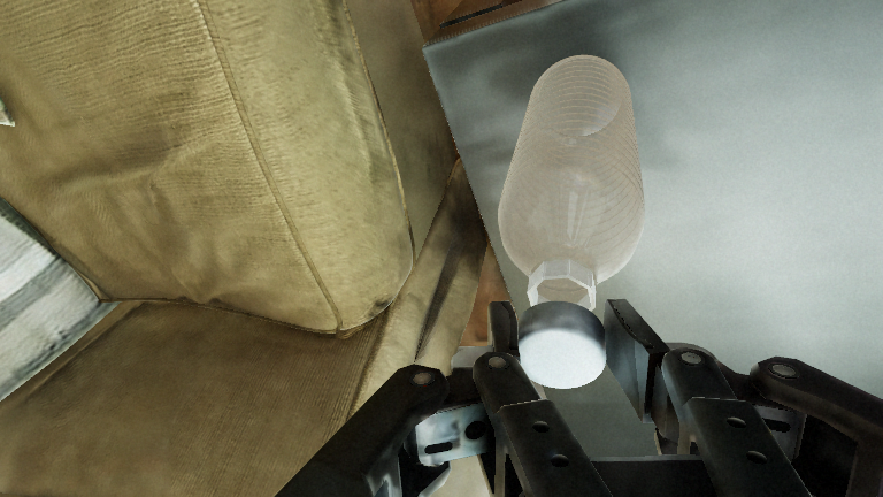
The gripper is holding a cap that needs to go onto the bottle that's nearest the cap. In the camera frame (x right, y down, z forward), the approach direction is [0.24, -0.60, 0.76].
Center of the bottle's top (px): (560, 300)
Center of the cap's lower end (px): (559, 332)
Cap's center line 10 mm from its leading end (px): (558, 354)
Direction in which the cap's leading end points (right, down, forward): [0.22, -0.59, 0.78]
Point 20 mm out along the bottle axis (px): (557, 340)
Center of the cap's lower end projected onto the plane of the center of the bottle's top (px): (561, 305)
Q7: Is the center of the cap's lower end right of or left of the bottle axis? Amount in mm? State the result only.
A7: Right, 0.2 mm
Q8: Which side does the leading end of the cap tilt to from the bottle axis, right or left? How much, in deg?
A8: Left, 1°
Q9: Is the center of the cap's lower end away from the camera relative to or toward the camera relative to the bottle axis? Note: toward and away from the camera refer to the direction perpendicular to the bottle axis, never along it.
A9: Away
